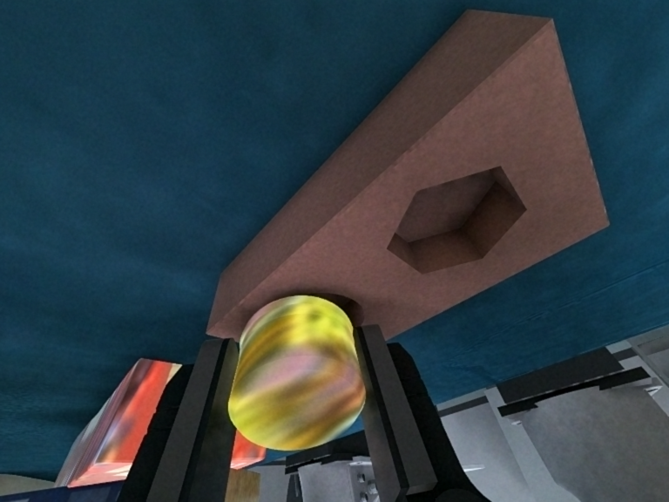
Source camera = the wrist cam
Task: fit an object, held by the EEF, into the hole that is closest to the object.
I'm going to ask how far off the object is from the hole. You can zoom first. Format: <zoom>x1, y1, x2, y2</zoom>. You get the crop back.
<zoom>130, 232, 400, 502</zoom>
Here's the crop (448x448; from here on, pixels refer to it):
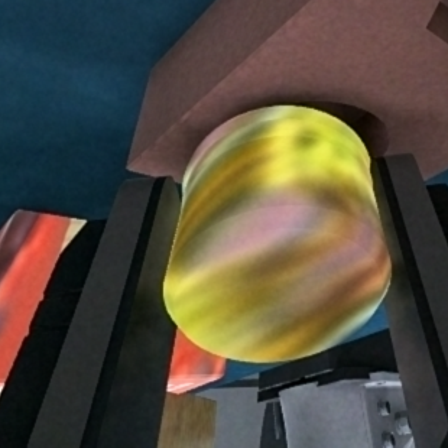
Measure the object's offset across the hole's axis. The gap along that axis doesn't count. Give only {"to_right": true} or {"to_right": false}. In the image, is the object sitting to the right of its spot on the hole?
{"to_right": false}
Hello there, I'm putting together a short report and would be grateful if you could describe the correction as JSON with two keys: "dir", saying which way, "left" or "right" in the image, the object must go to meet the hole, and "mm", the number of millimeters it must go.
{"dir": "right", "mm": 5.4}
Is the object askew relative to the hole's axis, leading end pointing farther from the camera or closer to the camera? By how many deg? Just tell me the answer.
20.4° farther
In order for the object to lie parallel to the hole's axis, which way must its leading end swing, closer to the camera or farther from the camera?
closer
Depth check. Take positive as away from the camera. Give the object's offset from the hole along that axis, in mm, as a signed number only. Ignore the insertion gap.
-5.9
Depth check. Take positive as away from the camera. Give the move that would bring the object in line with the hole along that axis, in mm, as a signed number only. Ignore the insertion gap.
+5.9
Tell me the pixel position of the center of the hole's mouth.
(305, 151)
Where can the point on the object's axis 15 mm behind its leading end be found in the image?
(279, 248)
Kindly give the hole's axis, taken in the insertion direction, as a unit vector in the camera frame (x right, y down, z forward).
[-0.11, -0.71, 0.70]
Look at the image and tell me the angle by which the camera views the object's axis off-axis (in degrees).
43.4
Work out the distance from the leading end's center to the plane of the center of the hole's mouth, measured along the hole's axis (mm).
8.9
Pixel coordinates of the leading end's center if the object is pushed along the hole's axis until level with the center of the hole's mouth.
(278, 138)
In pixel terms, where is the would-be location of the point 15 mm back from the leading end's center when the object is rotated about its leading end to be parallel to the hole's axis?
(280, 265)
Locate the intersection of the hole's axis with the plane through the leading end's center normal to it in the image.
(307, 191)
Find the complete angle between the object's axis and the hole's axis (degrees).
20.4
